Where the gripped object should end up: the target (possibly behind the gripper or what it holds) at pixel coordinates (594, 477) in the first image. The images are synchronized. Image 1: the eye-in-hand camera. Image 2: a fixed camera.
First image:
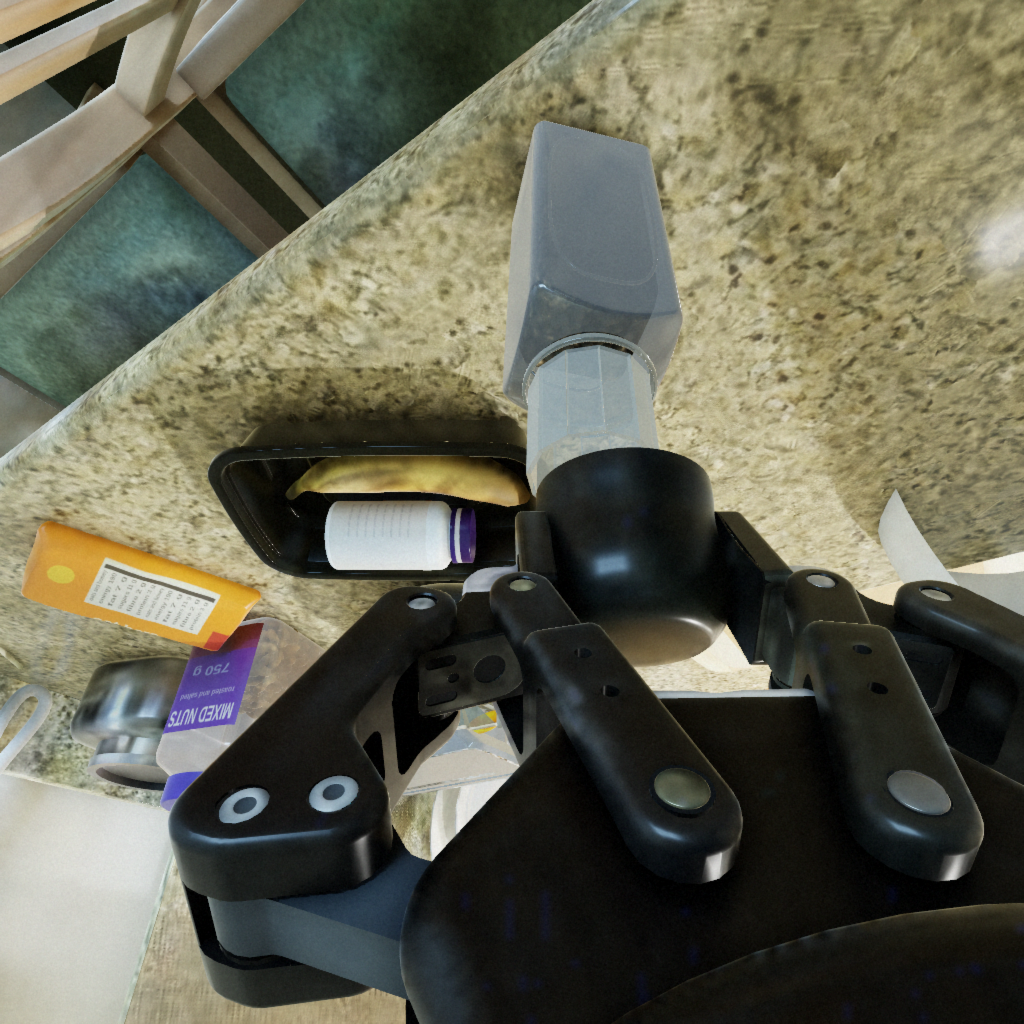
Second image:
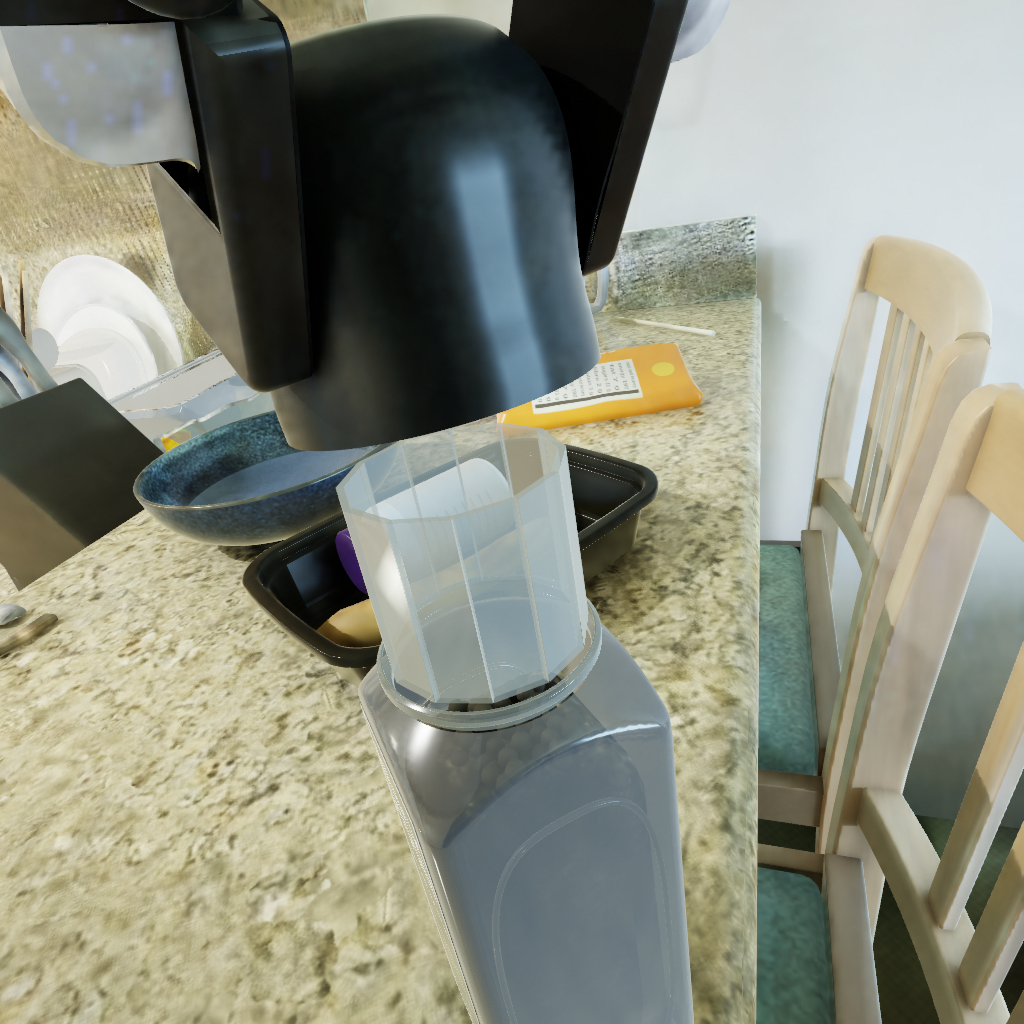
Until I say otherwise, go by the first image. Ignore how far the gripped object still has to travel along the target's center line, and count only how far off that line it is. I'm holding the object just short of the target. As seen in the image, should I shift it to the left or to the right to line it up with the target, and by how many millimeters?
To the left, 7.5 mm
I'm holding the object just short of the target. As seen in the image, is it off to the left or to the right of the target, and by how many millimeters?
To the right, 7.5 mm
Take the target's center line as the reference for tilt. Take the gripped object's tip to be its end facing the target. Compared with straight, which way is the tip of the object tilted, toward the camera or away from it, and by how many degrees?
Toward the camera, 7°
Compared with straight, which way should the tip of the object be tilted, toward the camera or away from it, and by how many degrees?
Away from the camera, 7°
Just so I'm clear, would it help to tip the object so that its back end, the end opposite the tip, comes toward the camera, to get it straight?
Yes
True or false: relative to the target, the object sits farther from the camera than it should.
False
